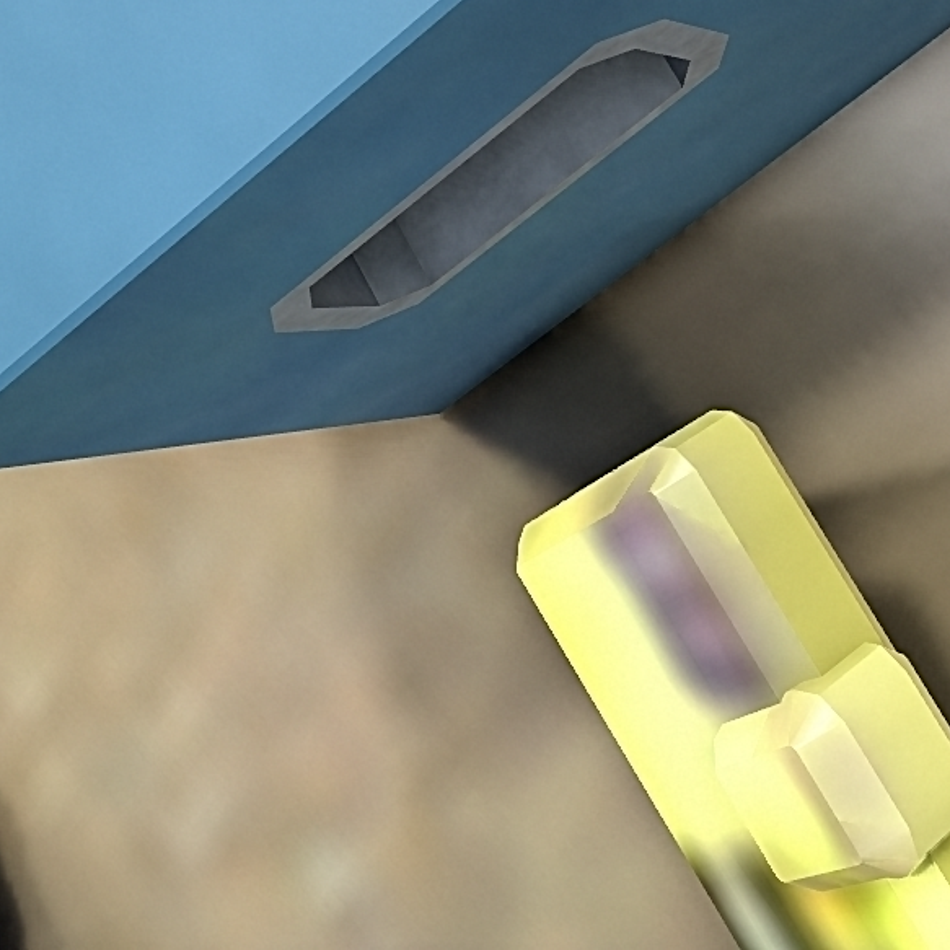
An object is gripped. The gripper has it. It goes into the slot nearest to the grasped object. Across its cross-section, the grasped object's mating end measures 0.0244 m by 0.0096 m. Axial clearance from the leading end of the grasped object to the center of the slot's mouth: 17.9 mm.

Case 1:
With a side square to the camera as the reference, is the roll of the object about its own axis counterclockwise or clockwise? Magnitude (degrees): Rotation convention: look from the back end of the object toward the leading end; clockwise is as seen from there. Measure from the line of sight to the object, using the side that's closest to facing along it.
33° clockwise
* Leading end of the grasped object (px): [614, 470]
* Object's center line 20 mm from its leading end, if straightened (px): [765, 737]
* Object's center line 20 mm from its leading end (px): [770, 729]
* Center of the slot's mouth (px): [499, 185]

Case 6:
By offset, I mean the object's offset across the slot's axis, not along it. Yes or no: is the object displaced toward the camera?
No
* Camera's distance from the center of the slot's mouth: 12.9 cm
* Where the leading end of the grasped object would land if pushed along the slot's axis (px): [490, 250]

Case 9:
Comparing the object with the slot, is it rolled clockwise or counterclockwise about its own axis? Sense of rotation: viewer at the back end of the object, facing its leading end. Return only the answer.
Counterclockwise

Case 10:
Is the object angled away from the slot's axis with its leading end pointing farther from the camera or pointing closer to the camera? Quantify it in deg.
11° closer

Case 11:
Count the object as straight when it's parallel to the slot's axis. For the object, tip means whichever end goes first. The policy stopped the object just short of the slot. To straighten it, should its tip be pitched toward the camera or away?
Its tip should be pitched away from the camera.
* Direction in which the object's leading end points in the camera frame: [-0.53, -0.84, 0.12]

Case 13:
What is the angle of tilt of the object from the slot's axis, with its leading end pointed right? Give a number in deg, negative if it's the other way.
-2
